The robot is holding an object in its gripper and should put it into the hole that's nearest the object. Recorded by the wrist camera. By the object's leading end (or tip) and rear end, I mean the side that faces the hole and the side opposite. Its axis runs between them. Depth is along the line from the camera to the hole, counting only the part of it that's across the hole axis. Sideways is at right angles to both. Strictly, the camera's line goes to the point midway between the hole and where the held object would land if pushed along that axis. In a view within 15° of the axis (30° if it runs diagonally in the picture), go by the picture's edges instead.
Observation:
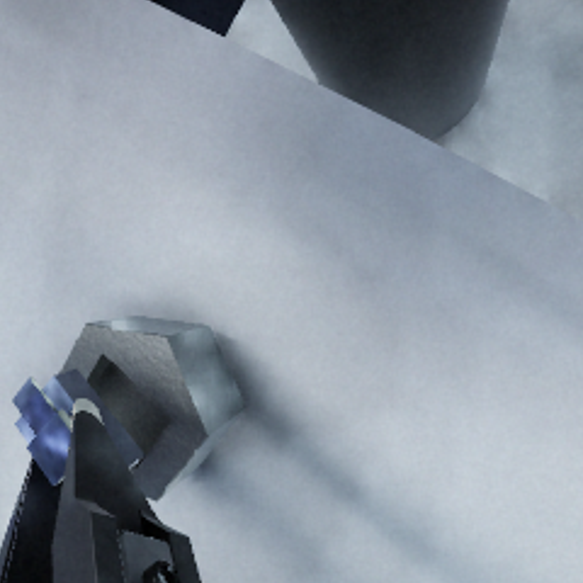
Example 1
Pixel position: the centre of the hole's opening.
(119, 410)
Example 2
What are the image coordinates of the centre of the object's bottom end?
(87, 433)
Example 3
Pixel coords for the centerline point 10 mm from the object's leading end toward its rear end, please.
(62, 446)
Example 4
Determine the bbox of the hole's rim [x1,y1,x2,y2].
[73, 353, 173, 468]
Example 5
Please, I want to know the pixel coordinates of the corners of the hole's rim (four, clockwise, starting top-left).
(102, 353), (173, 418), (136, 468), (73, 403)
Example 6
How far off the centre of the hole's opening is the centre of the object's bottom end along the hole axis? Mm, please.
18.3 mm
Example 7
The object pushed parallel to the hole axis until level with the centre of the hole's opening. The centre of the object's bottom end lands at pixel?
(127, 414)
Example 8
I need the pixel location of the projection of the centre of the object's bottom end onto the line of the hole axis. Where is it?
(78, 428)
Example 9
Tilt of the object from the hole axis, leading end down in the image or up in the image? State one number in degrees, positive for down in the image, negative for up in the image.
-1
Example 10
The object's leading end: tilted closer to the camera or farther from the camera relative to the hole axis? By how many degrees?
Farther, 1°
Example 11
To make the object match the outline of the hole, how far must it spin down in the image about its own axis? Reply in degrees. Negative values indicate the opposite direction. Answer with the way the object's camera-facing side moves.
-9
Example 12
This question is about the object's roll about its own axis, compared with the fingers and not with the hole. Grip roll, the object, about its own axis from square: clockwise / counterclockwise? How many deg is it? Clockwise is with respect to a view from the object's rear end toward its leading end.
0°
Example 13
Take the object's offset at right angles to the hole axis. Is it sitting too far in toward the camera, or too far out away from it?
Too far in toward the camera
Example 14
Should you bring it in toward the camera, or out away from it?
Out away from it
